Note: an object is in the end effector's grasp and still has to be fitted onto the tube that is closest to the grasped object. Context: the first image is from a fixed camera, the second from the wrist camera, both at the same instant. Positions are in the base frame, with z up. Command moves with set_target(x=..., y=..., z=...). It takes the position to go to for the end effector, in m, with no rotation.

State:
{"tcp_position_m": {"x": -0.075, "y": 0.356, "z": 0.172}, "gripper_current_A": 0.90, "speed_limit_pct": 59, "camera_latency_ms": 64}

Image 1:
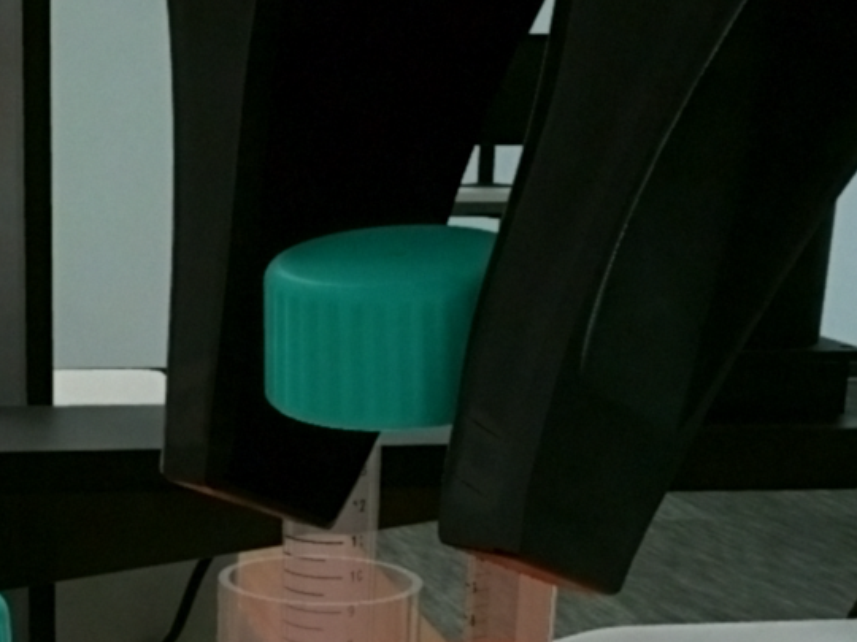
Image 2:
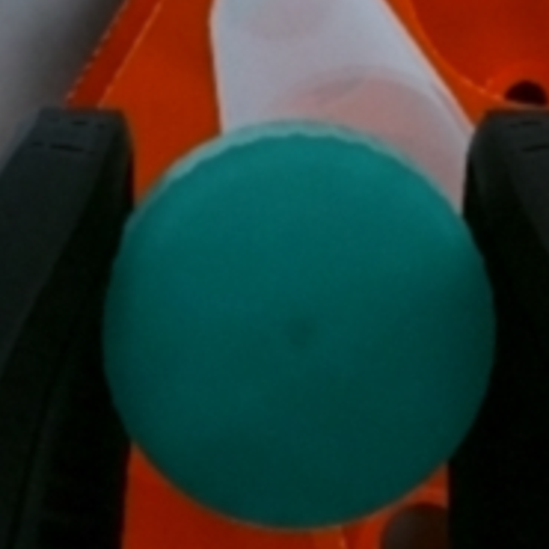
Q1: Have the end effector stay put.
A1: set_target(x=-0.075, y=0.356, z=0.172)
